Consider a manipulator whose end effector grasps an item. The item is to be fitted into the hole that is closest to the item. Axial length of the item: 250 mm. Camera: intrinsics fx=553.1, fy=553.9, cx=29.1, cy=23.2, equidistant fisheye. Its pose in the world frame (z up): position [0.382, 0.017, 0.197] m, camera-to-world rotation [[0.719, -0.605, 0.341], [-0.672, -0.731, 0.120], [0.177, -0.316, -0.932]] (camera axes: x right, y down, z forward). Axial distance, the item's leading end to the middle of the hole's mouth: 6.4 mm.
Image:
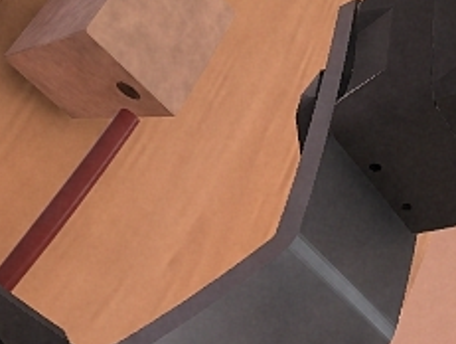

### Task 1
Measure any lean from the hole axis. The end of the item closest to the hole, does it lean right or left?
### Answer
It leans right.

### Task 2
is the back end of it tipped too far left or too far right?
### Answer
left
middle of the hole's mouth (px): (128, 91)

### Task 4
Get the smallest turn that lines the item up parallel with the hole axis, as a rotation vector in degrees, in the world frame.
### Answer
[0, 1, 2]
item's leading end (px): (129, 115)

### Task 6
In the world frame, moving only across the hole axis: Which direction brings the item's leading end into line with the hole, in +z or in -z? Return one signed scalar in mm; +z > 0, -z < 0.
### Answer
-2.7
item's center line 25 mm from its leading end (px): (75, 190)

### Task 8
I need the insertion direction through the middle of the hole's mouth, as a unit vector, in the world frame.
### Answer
[0.98, 0.18, 0.00]

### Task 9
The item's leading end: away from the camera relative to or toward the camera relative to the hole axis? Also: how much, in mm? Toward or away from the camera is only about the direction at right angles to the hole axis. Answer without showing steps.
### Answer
1.9 mm toward

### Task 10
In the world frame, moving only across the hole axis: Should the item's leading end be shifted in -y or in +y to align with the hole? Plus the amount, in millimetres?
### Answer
3.6 mm +y
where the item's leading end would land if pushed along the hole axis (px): (142, 97)

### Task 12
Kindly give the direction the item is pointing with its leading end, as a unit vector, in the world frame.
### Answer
[0.99, 0.15, 0.02]
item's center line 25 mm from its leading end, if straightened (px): (77, 191)
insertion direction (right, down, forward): [0.58, -0.73, 0.36]
